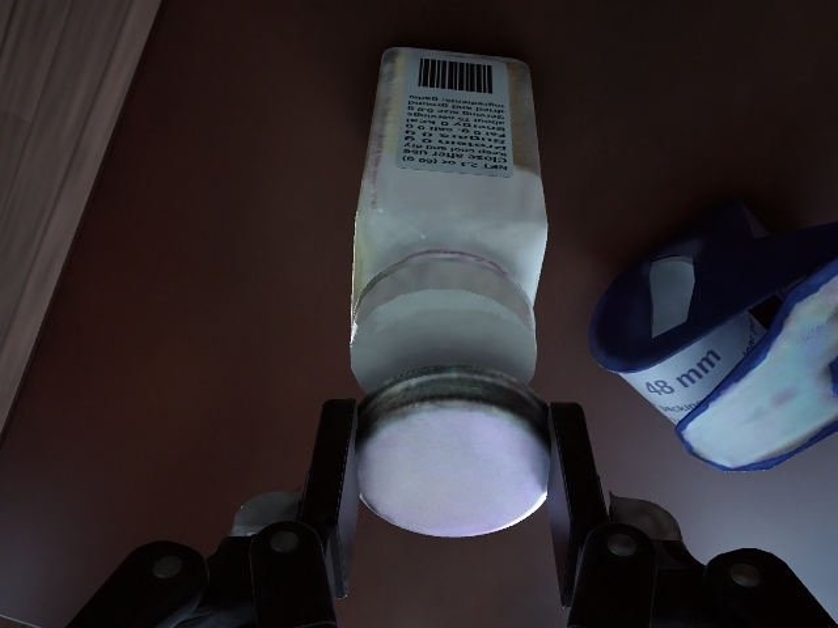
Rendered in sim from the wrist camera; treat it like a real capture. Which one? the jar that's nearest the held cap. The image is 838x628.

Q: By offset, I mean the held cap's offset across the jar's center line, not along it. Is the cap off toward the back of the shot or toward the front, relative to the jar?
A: Toward the back

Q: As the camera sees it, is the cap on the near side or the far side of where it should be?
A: the far side

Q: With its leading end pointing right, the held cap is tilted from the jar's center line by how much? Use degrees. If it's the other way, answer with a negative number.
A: 0

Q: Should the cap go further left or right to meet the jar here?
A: left

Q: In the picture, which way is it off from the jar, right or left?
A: right

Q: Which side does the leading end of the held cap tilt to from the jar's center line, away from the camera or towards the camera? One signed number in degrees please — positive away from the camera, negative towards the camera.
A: 1

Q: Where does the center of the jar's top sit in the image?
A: (442, 361)

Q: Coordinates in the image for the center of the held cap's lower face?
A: (452, 437)

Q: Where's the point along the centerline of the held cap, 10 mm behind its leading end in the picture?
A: (452, 473)

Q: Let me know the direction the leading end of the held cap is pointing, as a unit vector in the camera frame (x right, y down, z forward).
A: [0.03, -0.64, 0.77]

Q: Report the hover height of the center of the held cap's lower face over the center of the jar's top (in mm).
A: 4.7

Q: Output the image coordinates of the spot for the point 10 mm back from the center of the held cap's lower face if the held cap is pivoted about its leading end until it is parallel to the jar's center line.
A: (452, 474)

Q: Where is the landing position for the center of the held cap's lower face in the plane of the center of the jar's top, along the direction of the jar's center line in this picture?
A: (453, 421)
